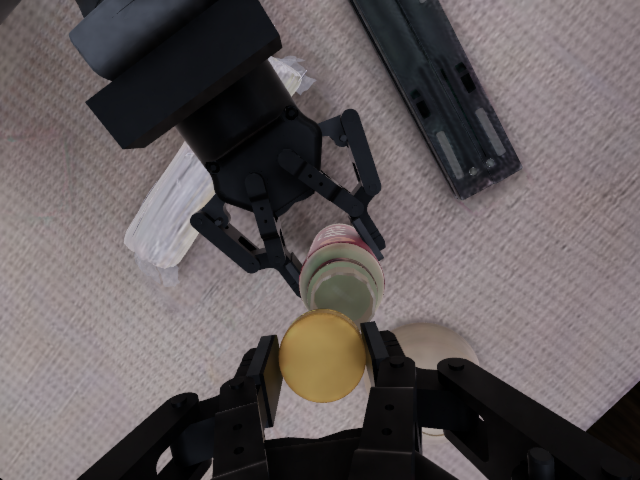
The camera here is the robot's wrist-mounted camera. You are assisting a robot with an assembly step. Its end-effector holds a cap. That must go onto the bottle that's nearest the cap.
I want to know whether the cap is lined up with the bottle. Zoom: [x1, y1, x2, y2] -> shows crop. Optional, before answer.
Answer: [230, 180, 470, 420]
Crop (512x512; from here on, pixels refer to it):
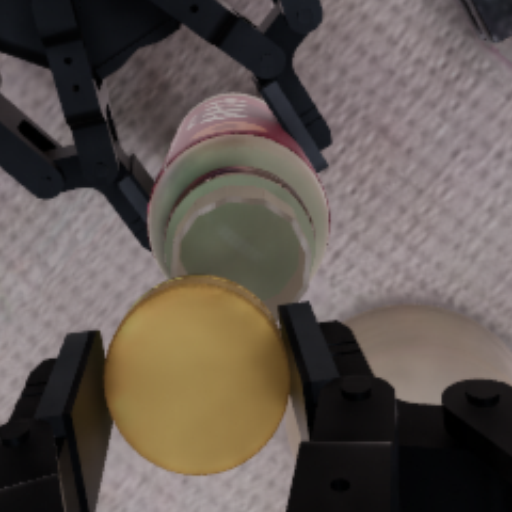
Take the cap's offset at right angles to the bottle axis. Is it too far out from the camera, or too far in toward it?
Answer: Too far out from the camera, 19.3 mm.
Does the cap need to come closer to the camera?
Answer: Yes.
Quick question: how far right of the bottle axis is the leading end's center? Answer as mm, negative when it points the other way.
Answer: -9.6
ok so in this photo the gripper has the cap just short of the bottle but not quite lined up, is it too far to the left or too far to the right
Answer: too far to the left
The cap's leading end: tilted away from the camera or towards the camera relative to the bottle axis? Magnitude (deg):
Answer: Away, 14 deg
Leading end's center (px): (199, 362)
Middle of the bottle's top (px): (241, 266)
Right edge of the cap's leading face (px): (286, 364)
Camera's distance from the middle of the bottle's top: 18.7 cm
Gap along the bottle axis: 11.3 mm
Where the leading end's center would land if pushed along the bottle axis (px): (200, 341)
